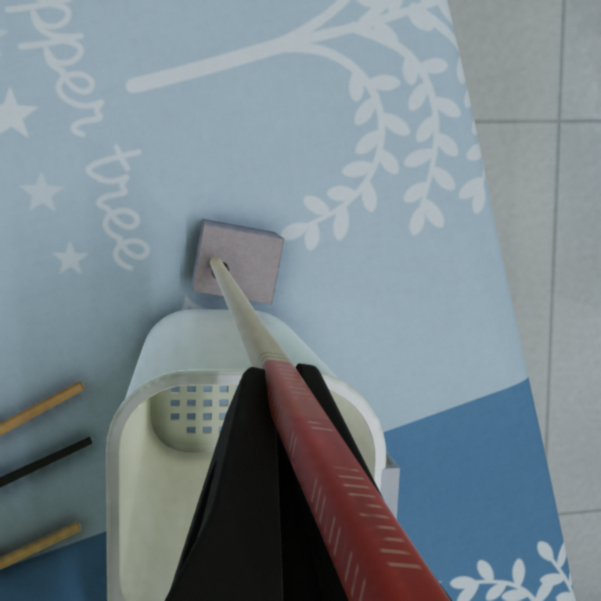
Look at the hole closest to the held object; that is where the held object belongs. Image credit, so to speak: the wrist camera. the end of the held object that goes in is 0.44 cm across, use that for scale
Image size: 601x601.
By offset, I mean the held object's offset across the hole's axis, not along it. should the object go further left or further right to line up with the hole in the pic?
further right
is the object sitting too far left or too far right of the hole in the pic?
too far left
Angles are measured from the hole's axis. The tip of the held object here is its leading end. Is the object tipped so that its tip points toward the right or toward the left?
Its tip points toward the left.
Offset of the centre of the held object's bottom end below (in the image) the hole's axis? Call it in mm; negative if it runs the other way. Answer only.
-3.5
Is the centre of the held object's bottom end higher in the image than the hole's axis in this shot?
Yes
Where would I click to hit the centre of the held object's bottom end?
(215, 262)
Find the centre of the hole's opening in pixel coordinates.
(220, 270)
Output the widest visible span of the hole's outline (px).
19
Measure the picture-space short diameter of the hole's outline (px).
18
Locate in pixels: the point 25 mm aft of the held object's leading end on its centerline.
(220, 271)
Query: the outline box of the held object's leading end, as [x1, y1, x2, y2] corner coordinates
[209, 256, 221, 267]
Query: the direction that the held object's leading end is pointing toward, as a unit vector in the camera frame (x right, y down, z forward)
[-0.18, -0.17, 0.97]
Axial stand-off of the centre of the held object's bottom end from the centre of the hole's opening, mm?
Unclear when looking along the axis: roughly 0 to 16 mm. A look from the side would settle it.
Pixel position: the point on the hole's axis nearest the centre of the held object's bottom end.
(220, 271)
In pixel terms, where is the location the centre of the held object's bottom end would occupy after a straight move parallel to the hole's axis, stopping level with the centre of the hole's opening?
(215, 261)
